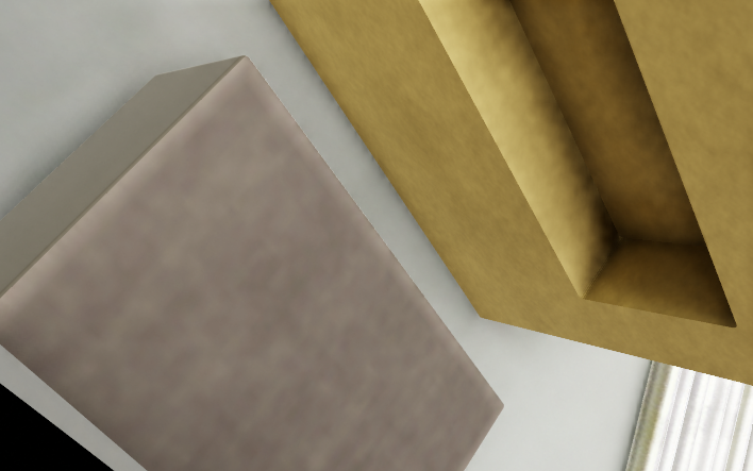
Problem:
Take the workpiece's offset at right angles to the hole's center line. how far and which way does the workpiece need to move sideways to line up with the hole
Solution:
15.3 mm right
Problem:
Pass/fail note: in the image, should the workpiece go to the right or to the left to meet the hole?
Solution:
To the right
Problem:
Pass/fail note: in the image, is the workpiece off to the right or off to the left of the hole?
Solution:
Off to the left
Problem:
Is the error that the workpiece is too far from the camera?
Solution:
Yes
